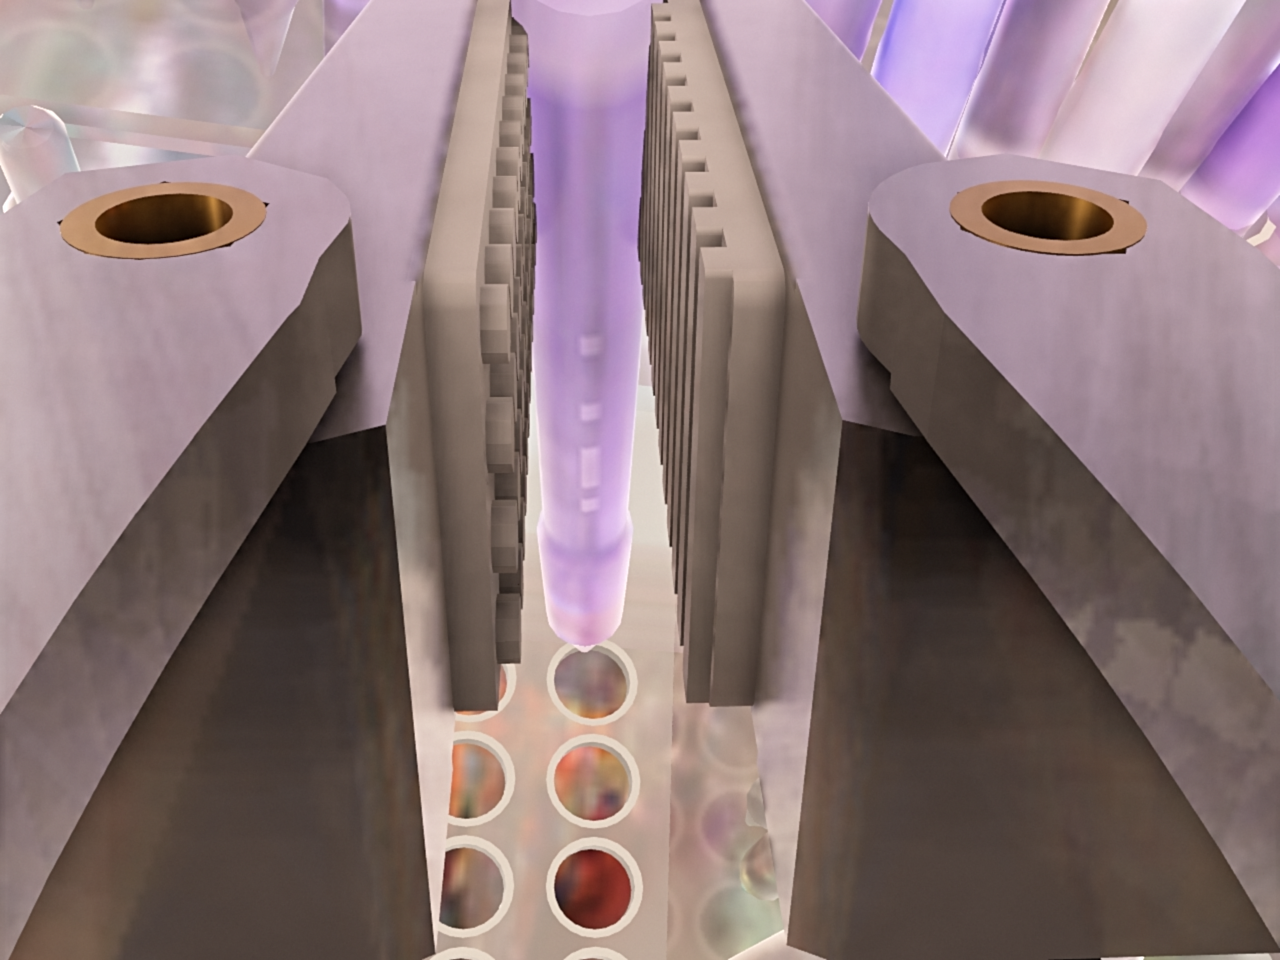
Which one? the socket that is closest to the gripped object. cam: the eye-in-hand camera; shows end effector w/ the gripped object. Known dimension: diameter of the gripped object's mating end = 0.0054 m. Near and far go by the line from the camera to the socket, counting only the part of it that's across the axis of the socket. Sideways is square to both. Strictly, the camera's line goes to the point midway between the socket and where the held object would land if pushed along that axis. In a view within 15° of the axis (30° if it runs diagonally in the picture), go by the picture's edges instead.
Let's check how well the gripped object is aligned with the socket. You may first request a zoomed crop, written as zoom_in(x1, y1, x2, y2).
zoom_in(470, 550, 670, 750)
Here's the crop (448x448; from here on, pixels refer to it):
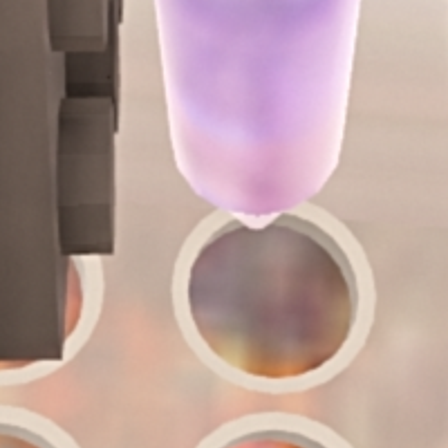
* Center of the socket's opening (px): [274, 292]
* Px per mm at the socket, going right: 15.0
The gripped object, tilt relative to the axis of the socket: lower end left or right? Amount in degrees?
Right, 8°
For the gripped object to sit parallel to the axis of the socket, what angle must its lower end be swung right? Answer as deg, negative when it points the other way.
-8
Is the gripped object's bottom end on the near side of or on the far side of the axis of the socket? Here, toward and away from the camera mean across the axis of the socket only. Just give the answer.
Far side
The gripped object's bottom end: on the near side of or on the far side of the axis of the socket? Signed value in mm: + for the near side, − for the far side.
-1.7
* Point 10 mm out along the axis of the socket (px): [298, 246]
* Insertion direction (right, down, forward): [-0.18, 0.42, 0.89]
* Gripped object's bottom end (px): [256, 219]
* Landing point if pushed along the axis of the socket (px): [242, 248]
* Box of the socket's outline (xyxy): [188, 209, 359, 377]
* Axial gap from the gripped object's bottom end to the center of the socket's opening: 6.3 mm
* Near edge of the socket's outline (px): [237, 367]
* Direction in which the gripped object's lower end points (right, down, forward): [-0.04, 0.43, 0.90]
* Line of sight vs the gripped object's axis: 19°
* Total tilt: 9°
